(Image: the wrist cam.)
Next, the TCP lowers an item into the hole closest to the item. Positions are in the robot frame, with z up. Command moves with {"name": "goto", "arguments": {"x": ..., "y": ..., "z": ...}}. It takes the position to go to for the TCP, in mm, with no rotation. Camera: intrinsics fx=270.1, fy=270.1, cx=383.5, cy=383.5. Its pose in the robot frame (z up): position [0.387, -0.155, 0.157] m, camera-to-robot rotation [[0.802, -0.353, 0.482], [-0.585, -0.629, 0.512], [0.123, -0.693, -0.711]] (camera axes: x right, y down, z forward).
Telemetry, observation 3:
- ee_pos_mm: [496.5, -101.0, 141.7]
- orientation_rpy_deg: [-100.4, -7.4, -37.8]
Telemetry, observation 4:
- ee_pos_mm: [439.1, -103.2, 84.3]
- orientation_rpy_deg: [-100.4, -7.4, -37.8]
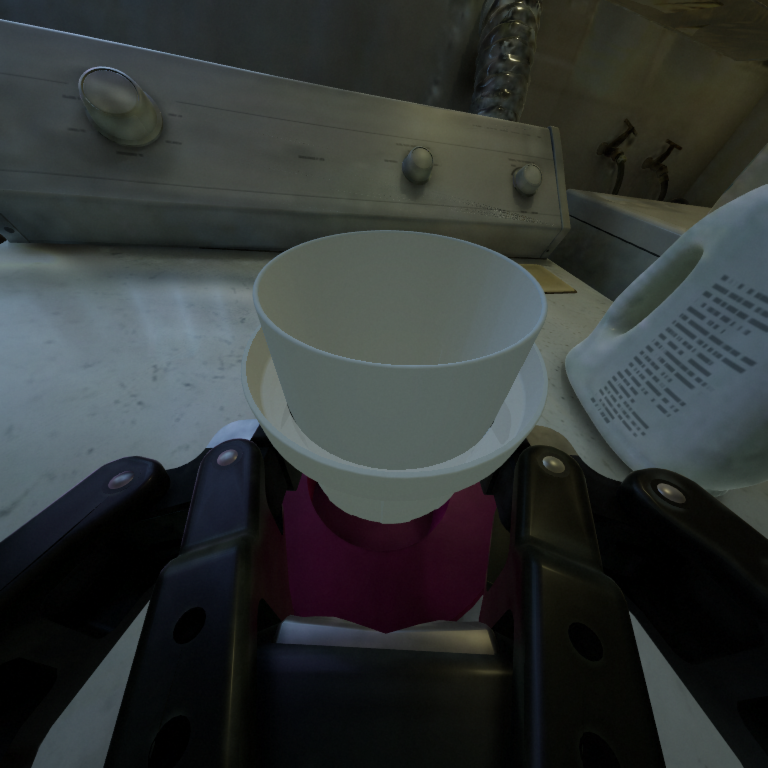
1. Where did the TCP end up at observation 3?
[496.5, -101.0, 141.7]
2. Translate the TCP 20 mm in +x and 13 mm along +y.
{"name": "goto", "arguments": {"x": 459.1, "y": -90.2, "z": 84.3}}
